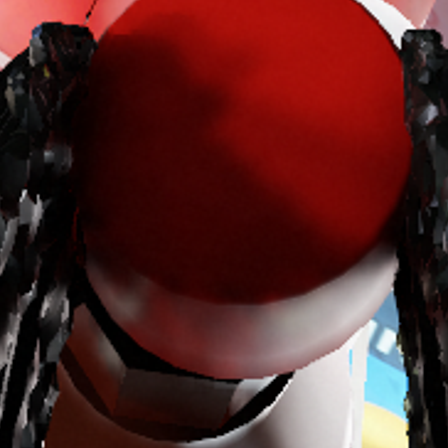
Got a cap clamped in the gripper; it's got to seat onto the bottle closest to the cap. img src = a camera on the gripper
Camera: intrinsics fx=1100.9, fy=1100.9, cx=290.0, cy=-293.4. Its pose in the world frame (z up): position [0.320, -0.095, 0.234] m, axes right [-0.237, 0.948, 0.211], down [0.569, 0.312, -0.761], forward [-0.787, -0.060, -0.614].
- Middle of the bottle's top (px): [198, 236]
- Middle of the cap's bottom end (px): [245, 187]
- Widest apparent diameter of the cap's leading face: 348 px
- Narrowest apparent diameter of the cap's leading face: 337 px
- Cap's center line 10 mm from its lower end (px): [245, 141]
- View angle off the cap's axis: 21 degrees
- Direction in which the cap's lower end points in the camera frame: [-0.03, 0.71, 0.71]
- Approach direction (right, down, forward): [-0.21, 0.76, 0.61]
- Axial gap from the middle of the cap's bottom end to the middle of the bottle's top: 5.2 mm
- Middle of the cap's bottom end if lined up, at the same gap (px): [208, 209]
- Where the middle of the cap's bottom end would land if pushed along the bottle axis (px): [234, 215]
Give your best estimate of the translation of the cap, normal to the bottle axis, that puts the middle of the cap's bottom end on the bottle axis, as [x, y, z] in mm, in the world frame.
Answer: [3.1, -2.6, 0.0]
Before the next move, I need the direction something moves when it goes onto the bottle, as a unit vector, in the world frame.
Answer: [0.00, 0.00, -1.00]
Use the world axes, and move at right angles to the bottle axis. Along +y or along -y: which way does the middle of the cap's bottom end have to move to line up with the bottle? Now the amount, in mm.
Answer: 2.6 mm -y
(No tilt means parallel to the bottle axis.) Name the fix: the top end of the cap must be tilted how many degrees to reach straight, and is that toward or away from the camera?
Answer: 9 degrees away from the camera
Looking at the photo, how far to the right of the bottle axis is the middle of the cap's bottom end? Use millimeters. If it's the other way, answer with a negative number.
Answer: 2.5
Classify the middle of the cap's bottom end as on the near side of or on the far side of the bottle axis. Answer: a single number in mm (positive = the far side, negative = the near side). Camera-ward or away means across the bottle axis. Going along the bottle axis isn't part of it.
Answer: 3.2
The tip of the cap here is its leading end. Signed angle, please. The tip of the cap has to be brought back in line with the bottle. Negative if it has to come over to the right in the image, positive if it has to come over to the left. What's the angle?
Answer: 8°
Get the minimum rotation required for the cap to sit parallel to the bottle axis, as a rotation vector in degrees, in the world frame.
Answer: [-9, -8, 0]
